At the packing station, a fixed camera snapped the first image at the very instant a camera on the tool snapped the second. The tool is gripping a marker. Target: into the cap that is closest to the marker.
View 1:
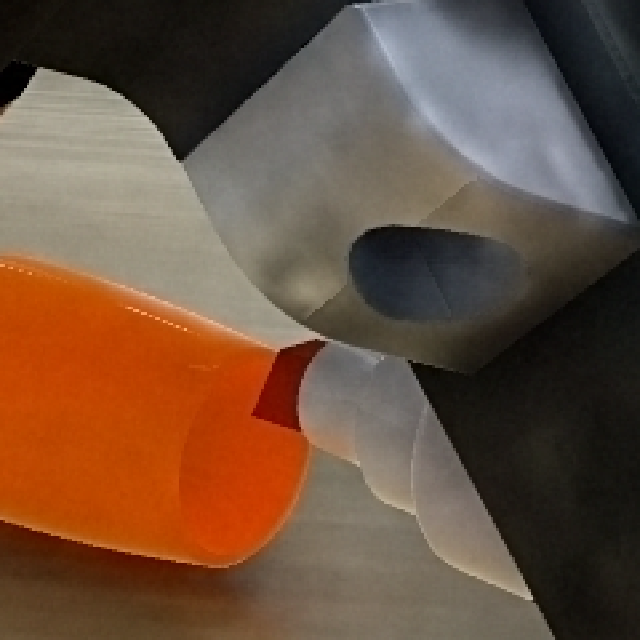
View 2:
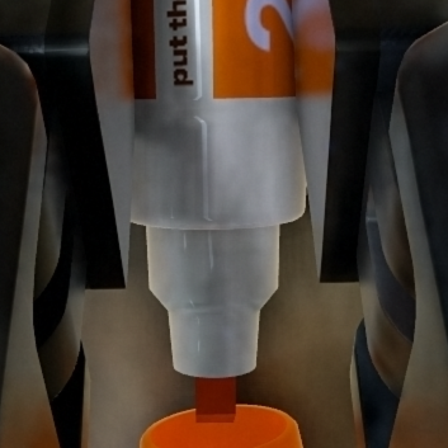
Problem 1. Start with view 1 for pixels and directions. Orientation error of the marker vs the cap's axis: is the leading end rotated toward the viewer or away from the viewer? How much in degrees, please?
5° away

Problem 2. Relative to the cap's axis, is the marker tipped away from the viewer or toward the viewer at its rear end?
Toward

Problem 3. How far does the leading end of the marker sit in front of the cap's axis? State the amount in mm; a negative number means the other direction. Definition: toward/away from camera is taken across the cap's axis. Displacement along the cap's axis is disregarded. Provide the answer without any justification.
2

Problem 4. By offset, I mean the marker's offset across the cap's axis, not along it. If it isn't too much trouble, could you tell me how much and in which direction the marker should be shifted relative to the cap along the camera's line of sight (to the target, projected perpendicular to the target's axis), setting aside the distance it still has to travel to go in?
2 mm away from the camera

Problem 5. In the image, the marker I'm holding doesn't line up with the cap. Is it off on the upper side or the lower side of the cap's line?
upper

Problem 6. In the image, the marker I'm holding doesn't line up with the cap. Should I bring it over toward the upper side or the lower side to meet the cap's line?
lower
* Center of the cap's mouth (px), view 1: (243, 459)
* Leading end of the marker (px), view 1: (269, 388)
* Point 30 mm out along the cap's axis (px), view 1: (626, 575)
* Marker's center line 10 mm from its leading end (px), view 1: (383, 423)
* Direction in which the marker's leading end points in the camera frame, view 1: [-0.72, -0.29, 0.63]
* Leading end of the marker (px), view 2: (215, 428)
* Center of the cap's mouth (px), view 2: (218, 429)
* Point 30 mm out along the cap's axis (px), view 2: (186, 113)
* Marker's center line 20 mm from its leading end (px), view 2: (212, 205)
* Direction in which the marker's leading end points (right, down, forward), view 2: [0.02, 1.00, 0.06]
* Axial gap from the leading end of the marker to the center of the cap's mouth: 2 mm
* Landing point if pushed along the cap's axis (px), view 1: (247, 381)

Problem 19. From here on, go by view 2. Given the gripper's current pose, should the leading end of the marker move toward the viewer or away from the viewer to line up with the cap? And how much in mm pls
5 mm away

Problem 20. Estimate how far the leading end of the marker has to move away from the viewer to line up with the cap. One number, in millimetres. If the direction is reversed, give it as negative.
5
